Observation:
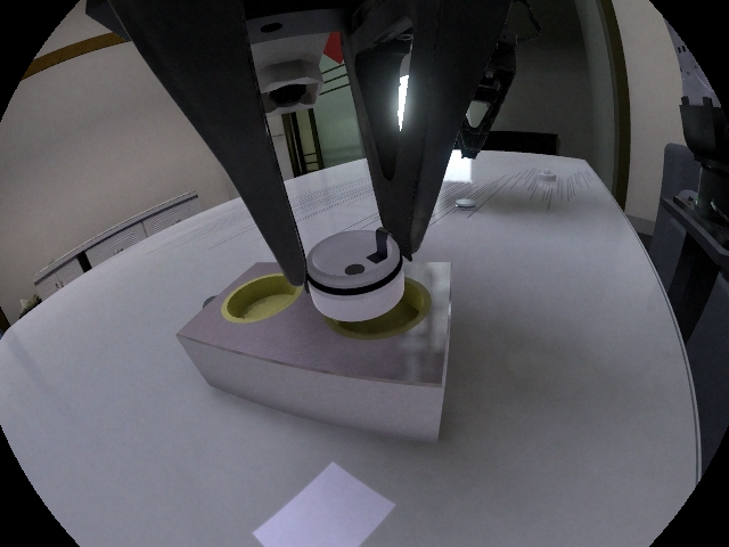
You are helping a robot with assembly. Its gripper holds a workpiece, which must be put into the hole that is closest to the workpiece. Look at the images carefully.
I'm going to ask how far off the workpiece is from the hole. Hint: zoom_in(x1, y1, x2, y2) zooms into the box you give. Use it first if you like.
zoom_in(240, 180, 450, 390)
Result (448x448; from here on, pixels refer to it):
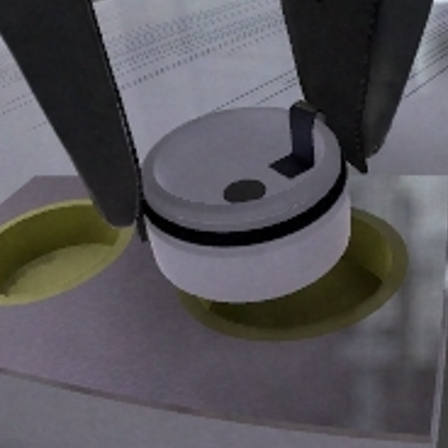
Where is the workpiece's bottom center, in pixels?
(251, 233)
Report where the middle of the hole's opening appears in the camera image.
(290, 261)
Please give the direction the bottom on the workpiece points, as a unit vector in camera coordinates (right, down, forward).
[0.11, 0.80, 0.59]
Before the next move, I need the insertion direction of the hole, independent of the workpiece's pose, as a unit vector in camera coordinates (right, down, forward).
[0.15, 0.87, 0.47]
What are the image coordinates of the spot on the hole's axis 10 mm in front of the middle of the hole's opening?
(281, 199)
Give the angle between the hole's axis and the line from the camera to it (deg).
55°
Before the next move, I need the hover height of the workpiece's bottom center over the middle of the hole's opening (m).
0.0050 m
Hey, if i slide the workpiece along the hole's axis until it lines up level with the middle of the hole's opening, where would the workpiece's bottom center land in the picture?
(257, 262)
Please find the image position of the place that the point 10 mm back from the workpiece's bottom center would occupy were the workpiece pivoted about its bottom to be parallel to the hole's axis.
(238, 167)
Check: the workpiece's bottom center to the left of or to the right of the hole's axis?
left
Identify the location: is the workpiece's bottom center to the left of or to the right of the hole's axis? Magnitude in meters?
left, 0.0047 m
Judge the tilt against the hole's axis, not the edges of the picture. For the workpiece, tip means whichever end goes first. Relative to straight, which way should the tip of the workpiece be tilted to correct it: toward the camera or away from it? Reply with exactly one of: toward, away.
toward
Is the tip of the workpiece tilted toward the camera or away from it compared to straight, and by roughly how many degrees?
Away from the camera, 8°
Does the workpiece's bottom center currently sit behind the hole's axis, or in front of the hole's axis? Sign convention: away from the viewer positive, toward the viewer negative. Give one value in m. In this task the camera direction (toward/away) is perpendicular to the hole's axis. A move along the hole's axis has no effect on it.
0.0010
